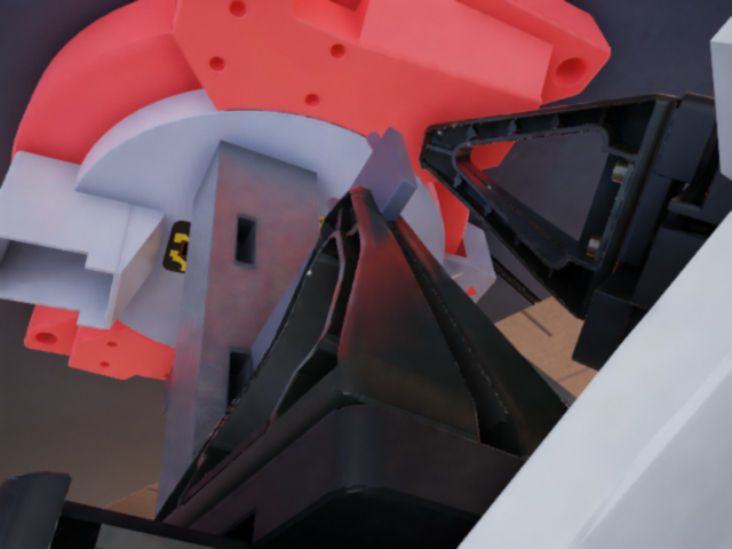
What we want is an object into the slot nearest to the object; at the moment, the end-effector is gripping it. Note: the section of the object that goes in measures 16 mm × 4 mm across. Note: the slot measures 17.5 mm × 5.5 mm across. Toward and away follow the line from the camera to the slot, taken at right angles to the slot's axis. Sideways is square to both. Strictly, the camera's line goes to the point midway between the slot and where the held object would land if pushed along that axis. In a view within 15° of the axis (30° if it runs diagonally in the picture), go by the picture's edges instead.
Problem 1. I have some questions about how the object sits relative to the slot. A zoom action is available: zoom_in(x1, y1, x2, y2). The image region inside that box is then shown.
zoom_in(170, 320, 310, 460)
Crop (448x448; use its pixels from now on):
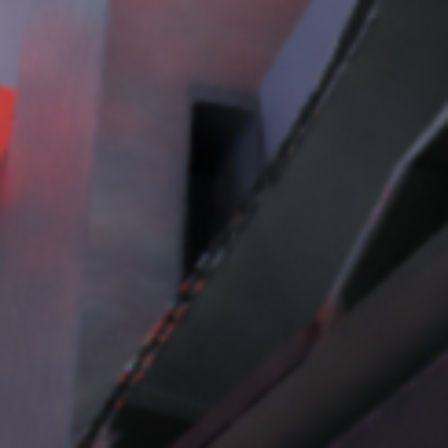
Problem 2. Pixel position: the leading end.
(284, 153)
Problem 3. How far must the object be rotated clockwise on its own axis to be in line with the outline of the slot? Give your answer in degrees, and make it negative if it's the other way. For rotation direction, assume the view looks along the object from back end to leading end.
-3.6
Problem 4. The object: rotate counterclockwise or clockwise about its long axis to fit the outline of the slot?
counterclockwise
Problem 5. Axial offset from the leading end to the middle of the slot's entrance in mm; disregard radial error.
5 mm
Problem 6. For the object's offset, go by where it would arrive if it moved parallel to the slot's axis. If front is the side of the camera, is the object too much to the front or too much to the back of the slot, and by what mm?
Too much to the back, 4 mm.
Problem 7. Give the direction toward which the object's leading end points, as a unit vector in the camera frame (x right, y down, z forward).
[-0.53, 0.78, 0.33]
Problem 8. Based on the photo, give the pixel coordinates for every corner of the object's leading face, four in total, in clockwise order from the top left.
(255, 86), (299, 102), (316, 225), (268, 209)
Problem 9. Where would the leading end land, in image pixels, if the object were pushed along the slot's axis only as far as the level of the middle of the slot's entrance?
(262, 183)
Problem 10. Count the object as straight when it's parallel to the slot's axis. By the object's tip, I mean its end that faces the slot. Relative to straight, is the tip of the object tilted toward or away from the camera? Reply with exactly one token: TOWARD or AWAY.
TOWARD
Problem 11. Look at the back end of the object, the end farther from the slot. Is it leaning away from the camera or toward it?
Away
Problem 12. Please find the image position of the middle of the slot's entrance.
(221, 200)
